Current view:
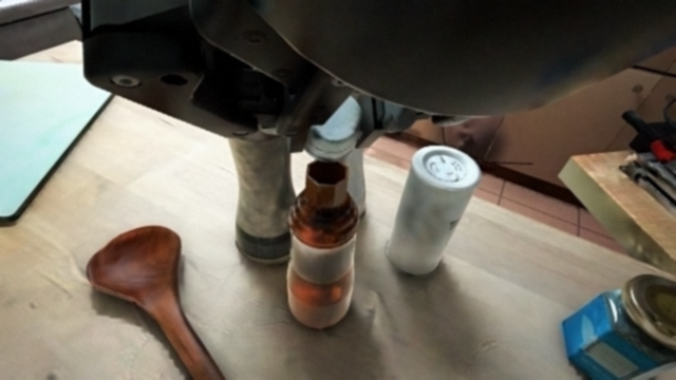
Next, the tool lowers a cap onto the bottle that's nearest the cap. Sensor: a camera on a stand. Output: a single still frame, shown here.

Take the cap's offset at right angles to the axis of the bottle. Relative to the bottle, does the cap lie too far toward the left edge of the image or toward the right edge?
It lies too far toward the left edge.

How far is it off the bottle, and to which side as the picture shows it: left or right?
0.9 mm to the left

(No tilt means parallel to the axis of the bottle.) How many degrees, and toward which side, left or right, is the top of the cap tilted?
6 degrees, right

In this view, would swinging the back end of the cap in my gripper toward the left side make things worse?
No

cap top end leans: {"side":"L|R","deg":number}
{"side":"R","deg":6}

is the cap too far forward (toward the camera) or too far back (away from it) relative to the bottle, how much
too far back, 4.3 mm

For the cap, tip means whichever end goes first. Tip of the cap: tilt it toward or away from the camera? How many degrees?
Toward, 26°

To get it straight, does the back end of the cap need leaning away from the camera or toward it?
Away from the camera

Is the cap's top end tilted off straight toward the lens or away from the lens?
Toward the lens, 26 degrees.
